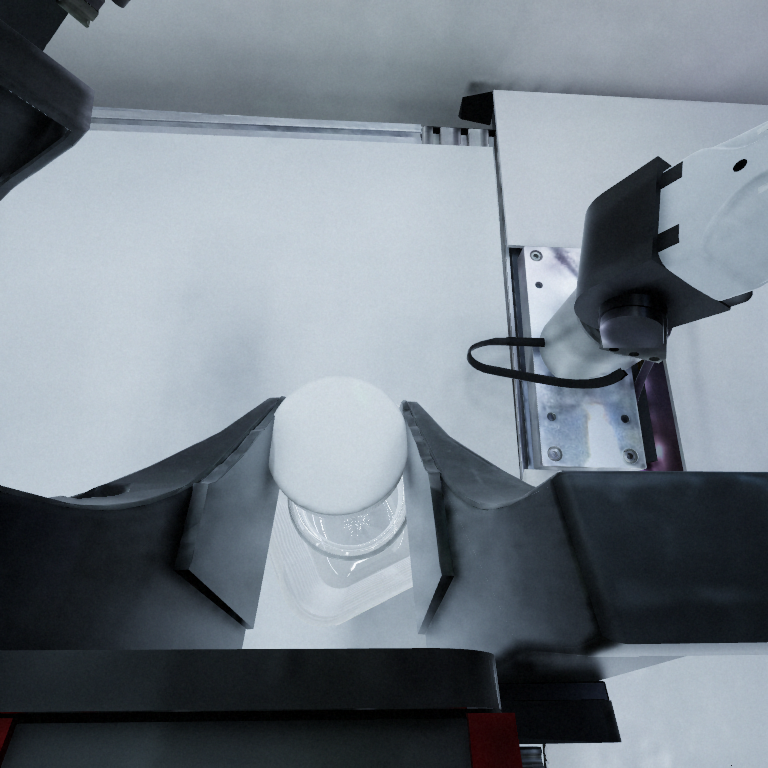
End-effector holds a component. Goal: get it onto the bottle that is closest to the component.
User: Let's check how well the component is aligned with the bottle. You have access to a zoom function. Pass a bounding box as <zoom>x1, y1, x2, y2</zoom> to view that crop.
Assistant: <zoom>160, 280, 450, 570</zoom>
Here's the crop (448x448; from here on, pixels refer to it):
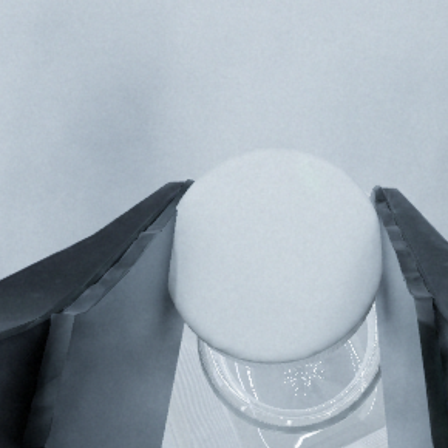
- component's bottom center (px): (277, 263)
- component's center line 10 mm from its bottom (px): (275, 251)
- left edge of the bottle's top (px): (202, 324)
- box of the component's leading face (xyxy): [173, 166, 380, 369]
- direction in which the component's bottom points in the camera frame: [-0.04, 0.34, 0.94]
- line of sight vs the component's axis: 12°
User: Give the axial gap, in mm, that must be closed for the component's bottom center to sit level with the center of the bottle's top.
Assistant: Hard to tell from nearly end-on: about 0 to 9 mm. A look from the side would settle it.
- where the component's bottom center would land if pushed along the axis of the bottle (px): (279, 269)
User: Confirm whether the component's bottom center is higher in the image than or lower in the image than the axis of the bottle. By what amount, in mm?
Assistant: higher, 10.7 mm
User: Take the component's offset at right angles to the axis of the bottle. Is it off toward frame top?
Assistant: Yes
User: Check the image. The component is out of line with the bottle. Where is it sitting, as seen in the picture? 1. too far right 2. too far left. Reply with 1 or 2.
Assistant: 2
